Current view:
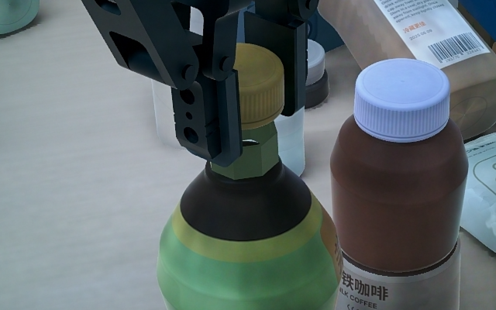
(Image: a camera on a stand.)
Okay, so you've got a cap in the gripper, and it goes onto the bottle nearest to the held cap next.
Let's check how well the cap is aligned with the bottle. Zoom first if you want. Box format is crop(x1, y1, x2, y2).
crop(160, 50, 310, 200)
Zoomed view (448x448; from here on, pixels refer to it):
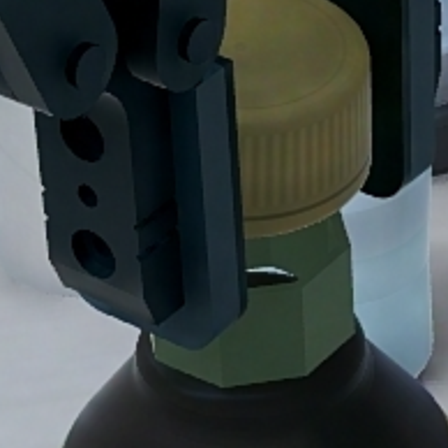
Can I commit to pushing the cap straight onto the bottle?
Not yet. Tilt the cap's top 3.8 deg left and 3.2 deg to the far side, pivoting on its lower end. Then guide it straight on.
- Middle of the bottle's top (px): (244,235)
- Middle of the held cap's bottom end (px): (237,160)
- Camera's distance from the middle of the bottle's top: 43.4 cm
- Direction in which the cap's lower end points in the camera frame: [-0.02, 0.77, 0.63]
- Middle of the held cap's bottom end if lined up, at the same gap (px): (239,161)
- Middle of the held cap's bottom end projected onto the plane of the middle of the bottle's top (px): (242,234)
